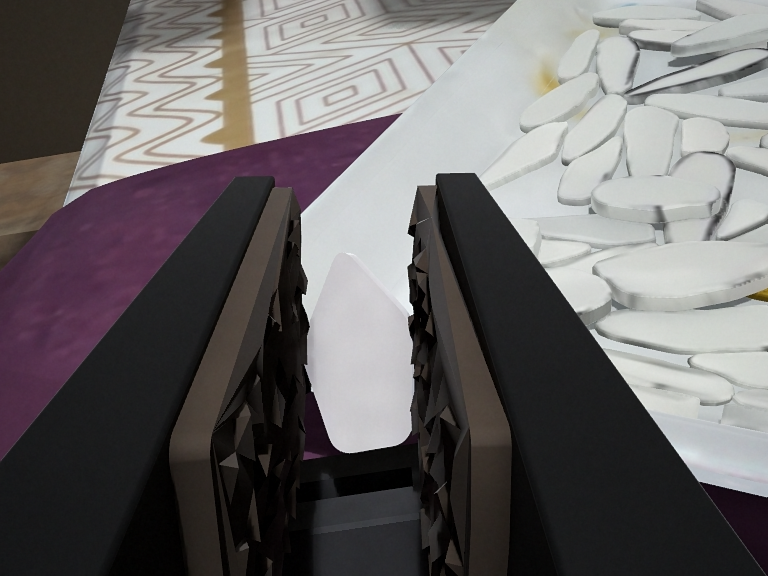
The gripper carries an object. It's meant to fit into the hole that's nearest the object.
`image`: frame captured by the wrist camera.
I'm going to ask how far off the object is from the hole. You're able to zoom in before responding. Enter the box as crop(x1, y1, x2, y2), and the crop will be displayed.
crop(240, 146, 670, 576)
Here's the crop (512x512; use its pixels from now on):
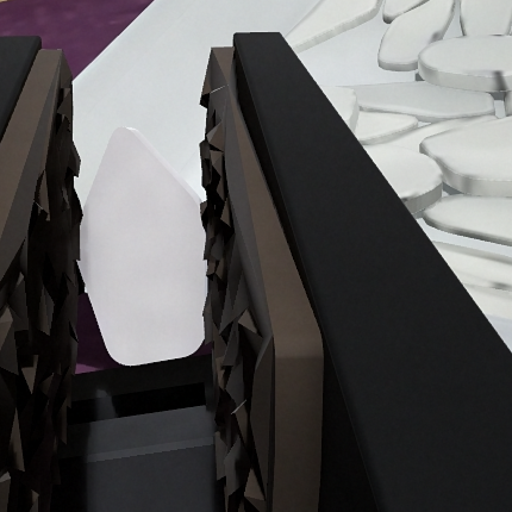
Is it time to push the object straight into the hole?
Not yet. Swing the object's rear end 7 degrees toward the viewer, pivoting on its leading end. Turn it 8 degrees anticlockwise, as seen from its rear end. Shift the object 3.3 mm to the left and 3.7 mm away from the viewer. Then guide it straight in.
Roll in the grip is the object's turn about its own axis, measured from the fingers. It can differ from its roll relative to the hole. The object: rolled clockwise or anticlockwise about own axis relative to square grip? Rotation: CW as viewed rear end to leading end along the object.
Clockwise
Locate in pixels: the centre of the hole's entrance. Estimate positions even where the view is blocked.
(132, 403)
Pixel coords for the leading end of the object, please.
(160, 357)
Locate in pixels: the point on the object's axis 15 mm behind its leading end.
(138, 195)
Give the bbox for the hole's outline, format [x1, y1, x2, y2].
[55, 382, 205, 427]
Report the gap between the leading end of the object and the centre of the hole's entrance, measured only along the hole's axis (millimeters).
5.2 mm
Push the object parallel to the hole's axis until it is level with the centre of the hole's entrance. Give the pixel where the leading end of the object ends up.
(169, 411)
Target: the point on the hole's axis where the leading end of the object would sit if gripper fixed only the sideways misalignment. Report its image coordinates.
(123, 352)
